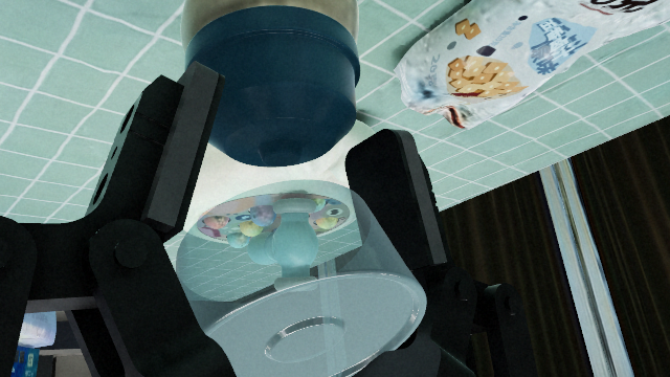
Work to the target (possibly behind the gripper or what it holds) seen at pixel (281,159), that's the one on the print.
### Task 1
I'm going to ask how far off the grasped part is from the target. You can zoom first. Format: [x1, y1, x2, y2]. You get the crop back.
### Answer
[140, 27, 490, 377]
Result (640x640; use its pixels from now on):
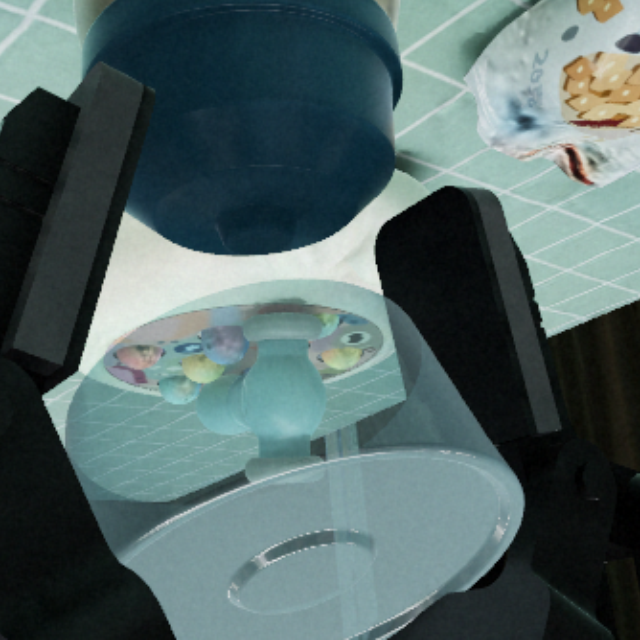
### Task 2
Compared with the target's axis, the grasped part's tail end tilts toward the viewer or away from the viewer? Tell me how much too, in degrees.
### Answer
19° toward
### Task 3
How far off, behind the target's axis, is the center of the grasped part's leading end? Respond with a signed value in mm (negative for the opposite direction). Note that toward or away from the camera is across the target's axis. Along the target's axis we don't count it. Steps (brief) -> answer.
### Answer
Leading end at (252, 404), target at (258, 242)
Gap along the axis ≈ 24.7 mm
Pushed straight on, it lands at (239, 234)
Its miss has a component of 9.7 px toward the viewer
Scale that way ≈ 2.95 px/mm
Offset = 9.7 / 2.95 = 3.3 mm
=> -3.3
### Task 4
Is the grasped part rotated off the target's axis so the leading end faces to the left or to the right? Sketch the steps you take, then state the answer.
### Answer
Leading end at (252, 404)
20 mm back along its center line: (293, 537)
If it were straight, that would be at (263, 559)
The difference has a component of 30.6 px to the right
At about 8.25 px/mm, that's 30.6 / 8.25 = 3.7 mm
Its tail end leans asin(3.7 / 20) = 11° that way, so its leading end points to the left
=> Left
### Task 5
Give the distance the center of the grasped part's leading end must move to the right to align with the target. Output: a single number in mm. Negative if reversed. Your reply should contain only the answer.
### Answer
2.5
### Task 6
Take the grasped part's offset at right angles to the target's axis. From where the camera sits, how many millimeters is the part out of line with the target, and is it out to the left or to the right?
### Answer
2.5 mm, to the left
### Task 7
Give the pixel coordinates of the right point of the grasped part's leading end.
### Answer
(422, 362)
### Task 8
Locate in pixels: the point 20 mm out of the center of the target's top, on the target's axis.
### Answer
(268, 375)
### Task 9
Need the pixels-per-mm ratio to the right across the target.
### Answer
7.0
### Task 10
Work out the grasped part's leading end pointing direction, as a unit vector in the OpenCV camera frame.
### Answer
[-0.31, -0.73, 0.61]
